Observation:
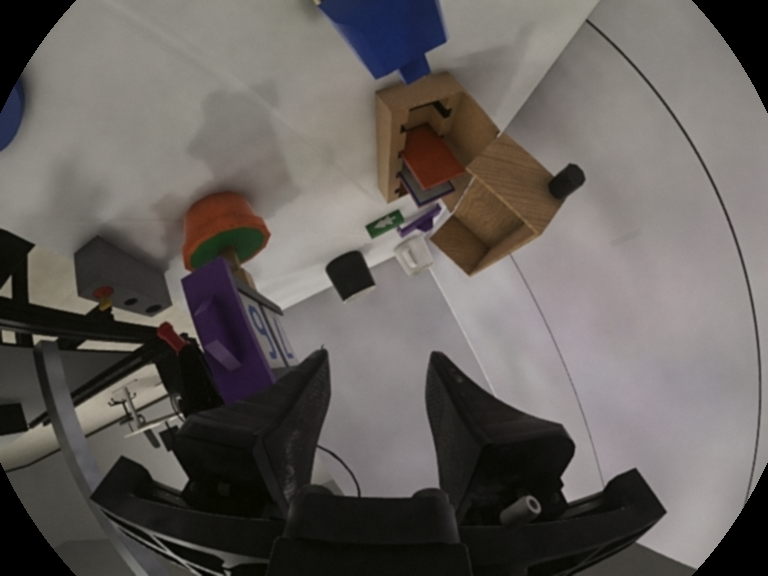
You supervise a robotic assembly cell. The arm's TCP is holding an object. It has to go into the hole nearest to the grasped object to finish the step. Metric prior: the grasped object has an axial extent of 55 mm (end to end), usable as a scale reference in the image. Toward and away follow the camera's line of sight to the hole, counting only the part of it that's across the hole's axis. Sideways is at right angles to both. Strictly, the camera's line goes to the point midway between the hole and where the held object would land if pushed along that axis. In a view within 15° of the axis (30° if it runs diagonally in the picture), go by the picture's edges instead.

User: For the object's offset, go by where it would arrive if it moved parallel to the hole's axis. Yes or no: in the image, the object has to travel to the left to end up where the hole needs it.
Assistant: Yes
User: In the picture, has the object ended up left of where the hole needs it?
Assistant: No
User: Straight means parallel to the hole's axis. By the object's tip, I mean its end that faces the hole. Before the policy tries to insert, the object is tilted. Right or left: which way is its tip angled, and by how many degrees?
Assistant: Left, 23.7 degrees
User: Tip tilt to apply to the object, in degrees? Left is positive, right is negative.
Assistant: -23.7°
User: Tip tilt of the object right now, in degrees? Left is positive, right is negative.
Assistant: +23.7°
